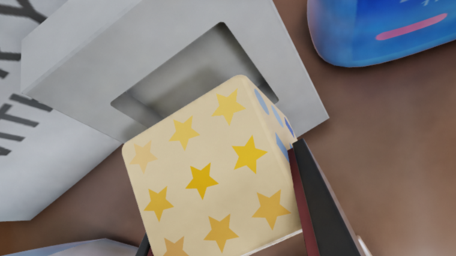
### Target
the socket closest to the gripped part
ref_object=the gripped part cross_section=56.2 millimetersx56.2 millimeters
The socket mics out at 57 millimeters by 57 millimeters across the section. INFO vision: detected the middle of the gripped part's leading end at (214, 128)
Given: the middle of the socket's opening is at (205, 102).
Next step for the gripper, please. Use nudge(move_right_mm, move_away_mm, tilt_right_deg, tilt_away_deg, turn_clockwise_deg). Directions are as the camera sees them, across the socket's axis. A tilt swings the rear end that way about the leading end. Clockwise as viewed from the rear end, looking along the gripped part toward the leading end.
nudge(0.6, -1.0, -1, -14, 1)
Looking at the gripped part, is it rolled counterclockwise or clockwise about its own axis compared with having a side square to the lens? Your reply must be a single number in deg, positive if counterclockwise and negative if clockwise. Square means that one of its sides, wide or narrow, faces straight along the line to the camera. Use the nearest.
22
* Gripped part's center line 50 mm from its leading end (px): (256, 234)
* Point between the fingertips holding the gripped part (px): (238, 198)
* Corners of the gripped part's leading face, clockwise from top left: (117, 145), (241, 69), (286, 116), (197, 164)
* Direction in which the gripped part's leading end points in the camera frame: [-0.39, -0.89, 0.23]
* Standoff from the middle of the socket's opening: 15.5 mm
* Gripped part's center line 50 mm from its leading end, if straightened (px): (252, 228)
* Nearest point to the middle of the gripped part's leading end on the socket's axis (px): (214, 126)
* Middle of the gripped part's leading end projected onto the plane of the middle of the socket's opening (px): (204, 104)
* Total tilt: 14 deg
